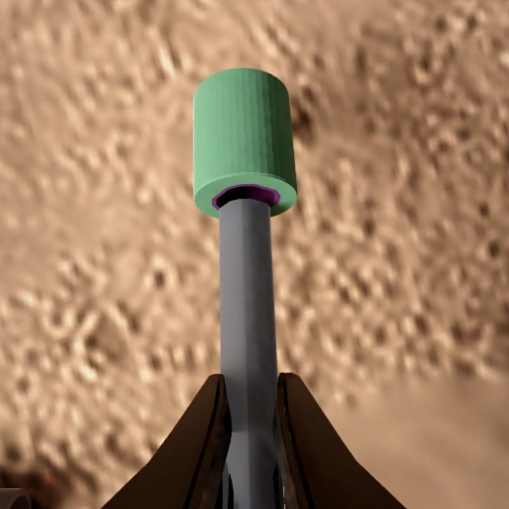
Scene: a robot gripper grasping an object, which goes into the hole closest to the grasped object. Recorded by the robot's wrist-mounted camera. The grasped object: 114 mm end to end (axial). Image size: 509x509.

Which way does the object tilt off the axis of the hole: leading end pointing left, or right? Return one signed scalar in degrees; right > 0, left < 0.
1
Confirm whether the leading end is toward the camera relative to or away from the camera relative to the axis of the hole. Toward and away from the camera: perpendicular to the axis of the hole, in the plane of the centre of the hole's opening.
Away
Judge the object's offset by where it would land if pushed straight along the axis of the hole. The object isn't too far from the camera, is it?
Yes, it is.
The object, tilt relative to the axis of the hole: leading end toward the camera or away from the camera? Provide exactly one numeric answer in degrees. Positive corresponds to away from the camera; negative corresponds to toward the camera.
-1
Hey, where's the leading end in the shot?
[244, 210]
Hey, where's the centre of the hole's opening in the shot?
[245, 200]
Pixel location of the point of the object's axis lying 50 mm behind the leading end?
[250, 429]
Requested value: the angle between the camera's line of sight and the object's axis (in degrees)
66 deg
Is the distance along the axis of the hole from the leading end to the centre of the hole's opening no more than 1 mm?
Yes
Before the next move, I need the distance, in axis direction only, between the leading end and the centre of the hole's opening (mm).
1 mm
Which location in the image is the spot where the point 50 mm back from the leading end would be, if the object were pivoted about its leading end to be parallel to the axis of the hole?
[254, 429]
